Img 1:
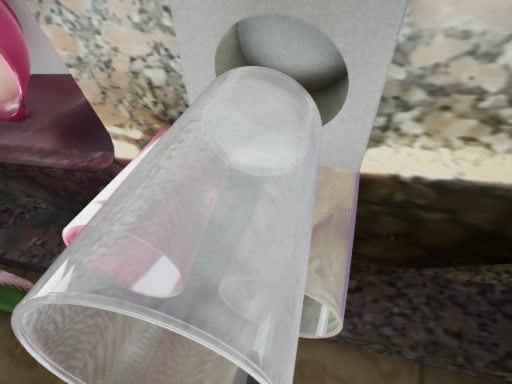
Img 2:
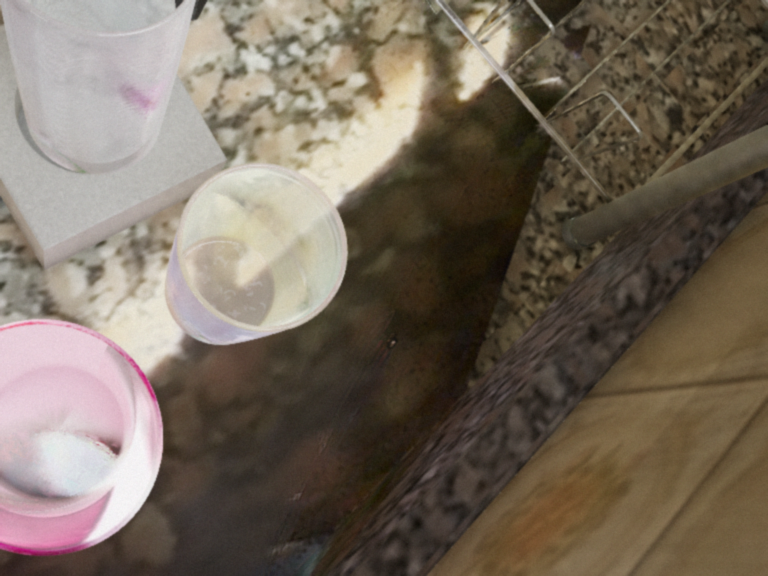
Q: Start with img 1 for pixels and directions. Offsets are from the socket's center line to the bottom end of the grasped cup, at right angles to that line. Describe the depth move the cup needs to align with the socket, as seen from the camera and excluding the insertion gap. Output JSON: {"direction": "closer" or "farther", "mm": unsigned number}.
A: {"direction": "closer", "mm": 11.3}
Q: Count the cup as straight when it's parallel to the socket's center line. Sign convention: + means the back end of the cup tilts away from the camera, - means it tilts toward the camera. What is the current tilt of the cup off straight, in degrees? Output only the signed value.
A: -10
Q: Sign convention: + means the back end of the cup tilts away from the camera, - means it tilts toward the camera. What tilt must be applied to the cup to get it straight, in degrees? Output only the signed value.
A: +10
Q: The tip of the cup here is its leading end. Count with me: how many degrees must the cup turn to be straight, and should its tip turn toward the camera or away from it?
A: 10 degrees, toward the camera.
